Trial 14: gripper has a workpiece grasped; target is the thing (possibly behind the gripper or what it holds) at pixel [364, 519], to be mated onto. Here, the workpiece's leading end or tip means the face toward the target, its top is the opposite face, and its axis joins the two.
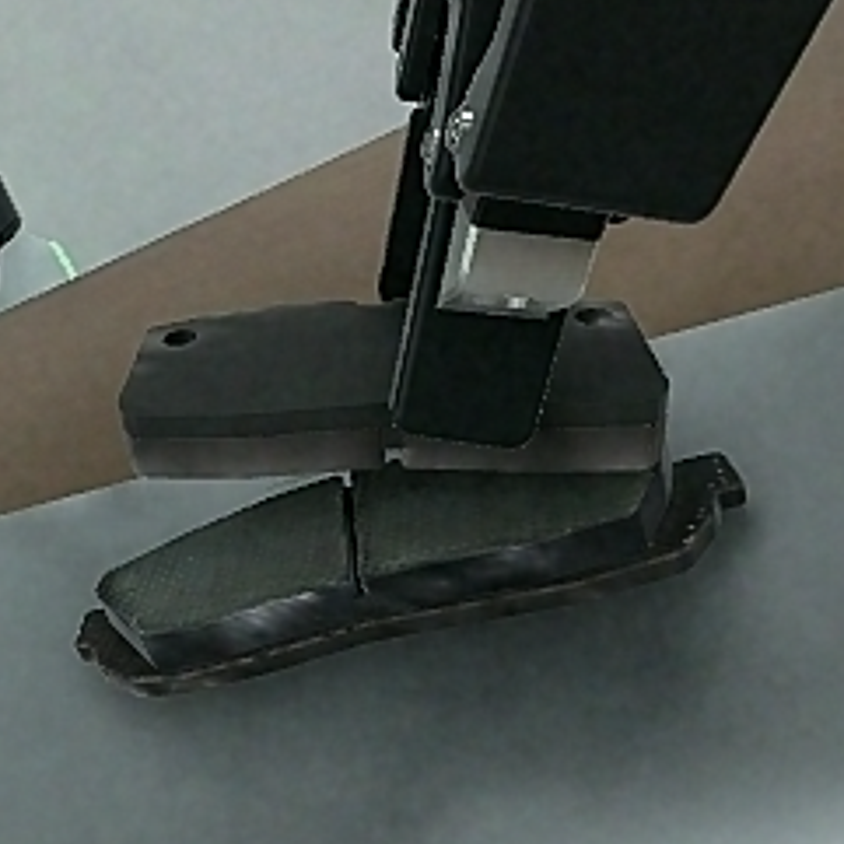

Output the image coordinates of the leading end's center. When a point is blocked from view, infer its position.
(382, 434)
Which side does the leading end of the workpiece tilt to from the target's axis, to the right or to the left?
left
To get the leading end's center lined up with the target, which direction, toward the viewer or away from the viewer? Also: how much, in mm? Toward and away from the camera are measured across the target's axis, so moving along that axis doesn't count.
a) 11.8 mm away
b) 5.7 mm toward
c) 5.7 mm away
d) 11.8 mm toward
b
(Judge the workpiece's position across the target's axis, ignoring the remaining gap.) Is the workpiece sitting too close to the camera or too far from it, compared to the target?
Too far
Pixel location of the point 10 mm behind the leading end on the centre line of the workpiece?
(379, 384)
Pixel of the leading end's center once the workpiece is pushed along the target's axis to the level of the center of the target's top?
(401, 487)
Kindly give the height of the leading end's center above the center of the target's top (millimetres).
11.5
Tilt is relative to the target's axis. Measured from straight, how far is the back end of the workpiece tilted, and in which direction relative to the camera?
5°, toward the camera
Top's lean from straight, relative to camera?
5° toward the camera.
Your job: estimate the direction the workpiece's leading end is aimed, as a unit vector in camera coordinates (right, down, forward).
[0.13, 0.88, 0.45]
